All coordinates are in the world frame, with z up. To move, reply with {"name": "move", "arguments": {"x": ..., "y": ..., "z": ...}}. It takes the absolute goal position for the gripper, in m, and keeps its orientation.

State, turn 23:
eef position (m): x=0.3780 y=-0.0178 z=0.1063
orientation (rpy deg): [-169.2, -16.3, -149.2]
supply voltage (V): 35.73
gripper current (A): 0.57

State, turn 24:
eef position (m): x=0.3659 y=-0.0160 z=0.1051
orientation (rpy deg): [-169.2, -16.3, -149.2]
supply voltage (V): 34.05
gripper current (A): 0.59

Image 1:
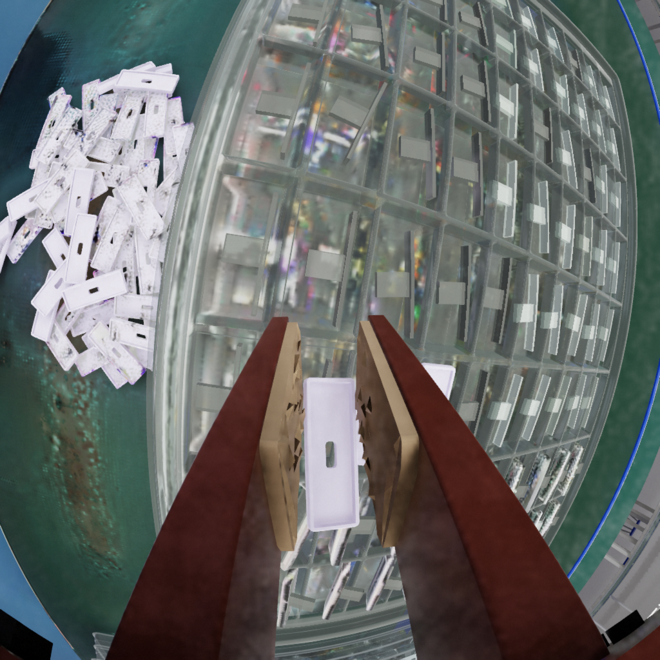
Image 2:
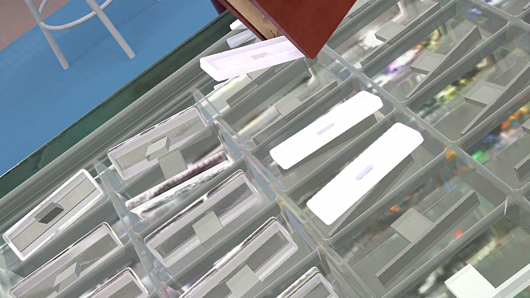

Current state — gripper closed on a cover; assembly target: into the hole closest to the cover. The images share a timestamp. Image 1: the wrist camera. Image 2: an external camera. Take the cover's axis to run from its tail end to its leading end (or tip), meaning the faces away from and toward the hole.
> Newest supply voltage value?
34.05 V

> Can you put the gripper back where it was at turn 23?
{"name": "move", "arguments": {"x": 0.3780, "y": -0.0178, "z": 0.1063}}

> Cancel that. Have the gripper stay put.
{"name": "move", "arguments": {"x": 0.3659, "y": -0.0160, "z": 0.1051}}
